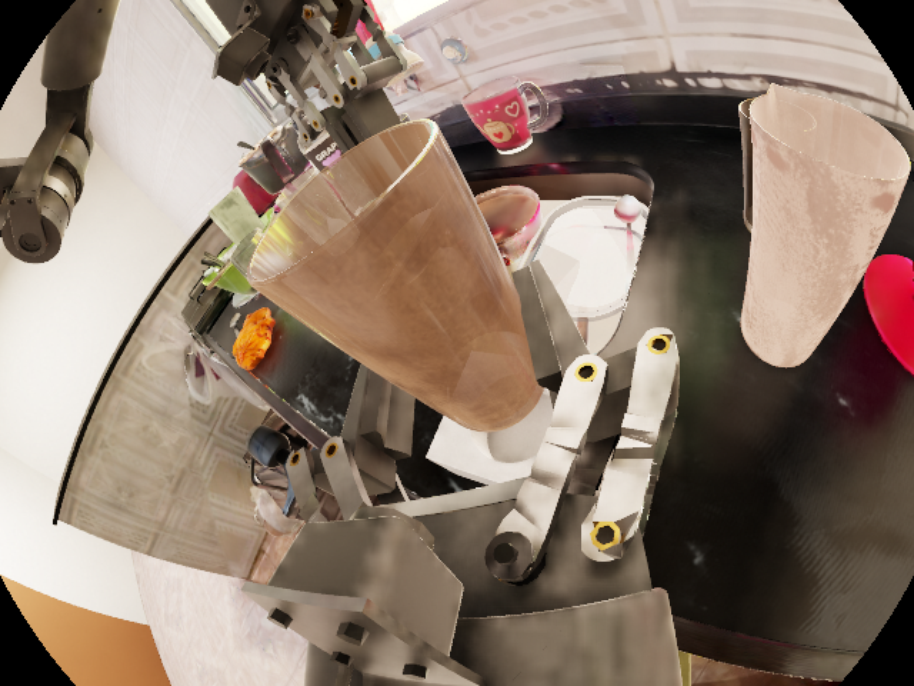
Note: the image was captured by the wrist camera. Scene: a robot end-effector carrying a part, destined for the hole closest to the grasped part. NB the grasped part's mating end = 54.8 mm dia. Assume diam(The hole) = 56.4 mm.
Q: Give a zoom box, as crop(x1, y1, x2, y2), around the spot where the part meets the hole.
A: crop(270, 60, 740, 530)
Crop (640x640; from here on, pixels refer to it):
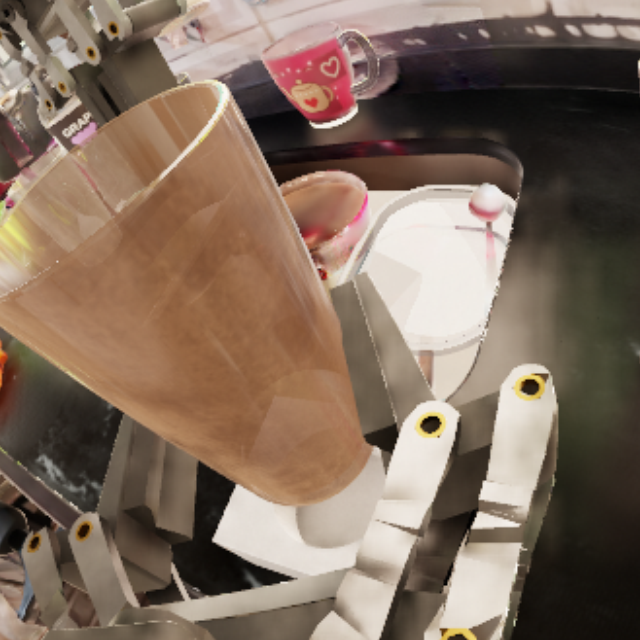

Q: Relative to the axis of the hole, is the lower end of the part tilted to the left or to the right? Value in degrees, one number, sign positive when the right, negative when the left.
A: +0.8

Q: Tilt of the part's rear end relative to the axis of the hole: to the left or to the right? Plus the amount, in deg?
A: left, 0.8 degrees

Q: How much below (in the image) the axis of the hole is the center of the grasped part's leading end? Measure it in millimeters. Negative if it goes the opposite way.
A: +3

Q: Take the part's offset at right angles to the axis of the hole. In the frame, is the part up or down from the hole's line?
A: It's down from the line in the frame.

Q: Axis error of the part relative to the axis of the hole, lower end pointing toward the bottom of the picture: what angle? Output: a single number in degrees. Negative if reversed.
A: -0.5

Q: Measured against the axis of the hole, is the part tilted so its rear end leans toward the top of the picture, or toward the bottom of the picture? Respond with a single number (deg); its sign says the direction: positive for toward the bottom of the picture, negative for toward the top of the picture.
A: +0.5

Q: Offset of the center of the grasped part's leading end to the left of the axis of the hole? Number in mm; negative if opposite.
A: -6
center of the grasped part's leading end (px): x=306, y=438
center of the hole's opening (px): x=332, y=484
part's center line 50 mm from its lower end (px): x=235, y=354
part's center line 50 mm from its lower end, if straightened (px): x=237, y=353
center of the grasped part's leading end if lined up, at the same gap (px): x=290, y=435
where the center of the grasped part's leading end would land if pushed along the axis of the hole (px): x=346, y=487
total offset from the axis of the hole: 6 mm
